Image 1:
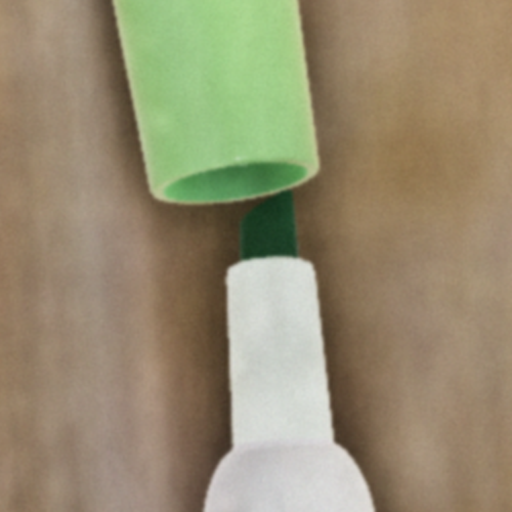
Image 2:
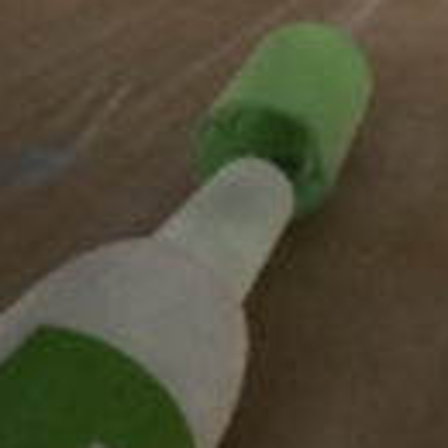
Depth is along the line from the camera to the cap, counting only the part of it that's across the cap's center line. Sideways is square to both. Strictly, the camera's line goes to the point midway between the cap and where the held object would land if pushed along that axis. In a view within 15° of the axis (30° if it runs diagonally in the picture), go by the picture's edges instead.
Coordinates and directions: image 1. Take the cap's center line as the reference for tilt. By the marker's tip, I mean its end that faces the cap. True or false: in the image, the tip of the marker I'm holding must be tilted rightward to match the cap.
False
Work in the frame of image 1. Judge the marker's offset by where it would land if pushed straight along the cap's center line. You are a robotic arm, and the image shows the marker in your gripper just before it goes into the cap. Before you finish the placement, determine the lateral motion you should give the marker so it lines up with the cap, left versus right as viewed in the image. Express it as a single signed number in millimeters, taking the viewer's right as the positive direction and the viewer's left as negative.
-3.4 mm
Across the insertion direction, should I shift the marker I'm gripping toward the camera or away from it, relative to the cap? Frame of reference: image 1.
I should shift it away from the camera.
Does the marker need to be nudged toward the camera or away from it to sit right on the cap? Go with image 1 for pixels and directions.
Away from it
